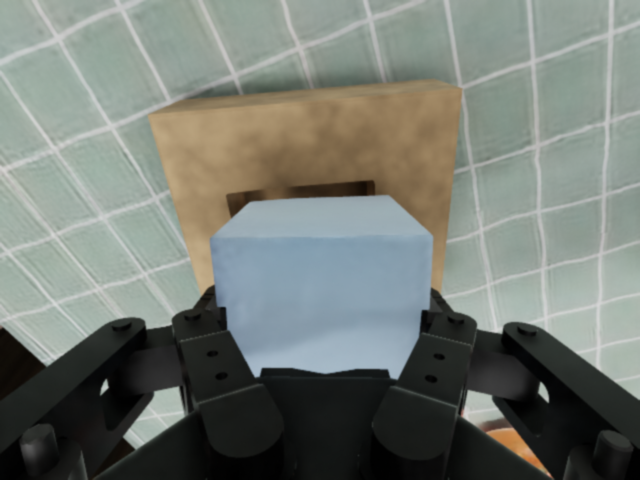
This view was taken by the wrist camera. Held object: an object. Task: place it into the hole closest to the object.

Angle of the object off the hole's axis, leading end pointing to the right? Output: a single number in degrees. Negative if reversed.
0
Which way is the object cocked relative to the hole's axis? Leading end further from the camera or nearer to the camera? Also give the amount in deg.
14° further
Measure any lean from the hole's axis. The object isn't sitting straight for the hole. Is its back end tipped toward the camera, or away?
Toward
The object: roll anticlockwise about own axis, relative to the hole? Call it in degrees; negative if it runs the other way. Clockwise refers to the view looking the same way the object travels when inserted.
-3
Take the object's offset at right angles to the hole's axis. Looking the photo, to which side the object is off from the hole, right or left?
Right
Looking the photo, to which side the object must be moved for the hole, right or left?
Left
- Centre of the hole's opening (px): [307, 252]
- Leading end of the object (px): [321, 266]
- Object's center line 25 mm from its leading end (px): [321, 285]
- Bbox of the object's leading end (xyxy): [248, 194, 389, 330]
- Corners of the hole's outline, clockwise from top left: [225, 191], [375, 180], [375, 303], [251, 311]
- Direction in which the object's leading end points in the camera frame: [0.00, -0.27, 0.96]
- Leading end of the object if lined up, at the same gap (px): [306, 265]
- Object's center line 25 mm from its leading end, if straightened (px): [321, 296]
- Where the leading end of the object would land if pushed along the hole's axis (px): [320, 253]
